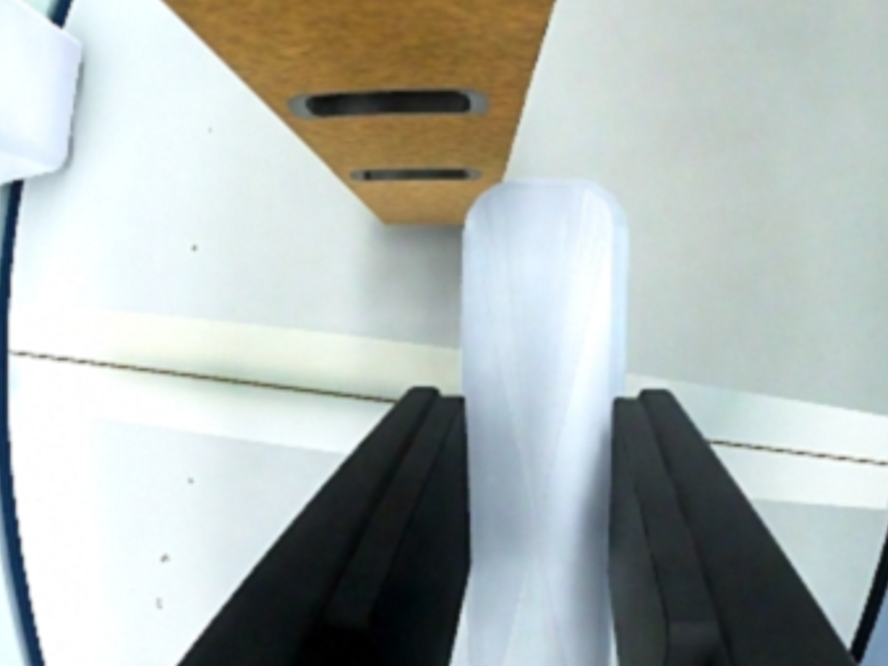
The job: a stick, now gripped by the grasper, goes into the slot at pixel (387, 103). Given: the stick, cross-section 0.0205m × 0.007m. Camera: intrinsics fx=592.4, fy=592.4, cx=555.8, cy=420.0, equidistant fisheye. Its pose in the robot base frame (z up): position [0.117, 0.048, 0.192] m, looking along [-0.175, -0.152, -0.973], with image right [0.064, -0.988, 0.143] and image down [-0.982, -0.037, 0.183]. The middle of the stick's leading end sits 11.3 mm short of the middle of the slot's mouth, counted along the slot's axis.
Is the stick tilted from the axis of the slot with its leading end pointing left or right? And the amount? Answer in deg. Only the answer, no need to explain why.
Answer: 0 degrees
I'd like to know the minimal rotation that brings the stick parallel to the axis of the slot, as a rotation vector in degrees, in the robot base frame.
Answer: [0, -1, 0]
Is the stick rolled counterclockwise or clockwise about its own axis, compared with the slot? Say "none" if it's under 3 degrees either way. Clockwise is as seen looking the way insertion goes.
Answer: Counterclockwise
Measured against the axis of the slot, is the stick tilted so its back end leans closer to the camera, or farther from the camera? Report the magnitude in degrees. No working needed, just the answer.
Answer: 1 degree closer
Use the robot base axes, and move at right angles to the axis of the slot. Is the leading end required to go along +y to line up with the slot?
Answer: Yes
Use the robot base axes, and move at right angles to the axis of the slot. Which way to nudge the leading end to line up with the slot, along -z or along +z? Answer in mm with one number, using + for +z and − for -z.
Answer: -3.5
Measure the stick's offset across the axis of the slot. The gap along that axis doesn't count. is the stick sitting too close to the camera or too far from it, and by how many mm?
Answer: too close to the camera, 3.9 mm
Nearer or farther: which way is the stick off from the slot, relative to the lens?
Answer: Nearer
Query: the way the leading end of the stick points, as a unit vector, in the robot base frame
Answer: [1.00, 0.04, -0.02]
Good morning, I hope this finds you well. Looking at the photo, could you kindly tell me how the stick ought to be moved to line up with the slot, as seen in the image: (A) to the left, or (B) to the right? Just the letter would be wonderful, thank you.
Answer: A
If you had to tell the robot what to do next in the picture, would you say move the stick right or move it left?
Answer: I'd say move it left.
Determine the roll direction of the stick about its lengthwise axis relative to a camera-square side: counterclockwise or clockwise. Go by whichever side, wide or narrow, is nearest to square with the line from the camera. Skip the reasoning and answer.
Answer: Counterclockwise
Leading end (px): (546,179)
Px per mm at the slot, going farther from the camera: 2.6
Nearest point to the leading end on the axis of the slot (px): (382,184)
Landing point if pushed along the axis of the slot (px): (548,96)
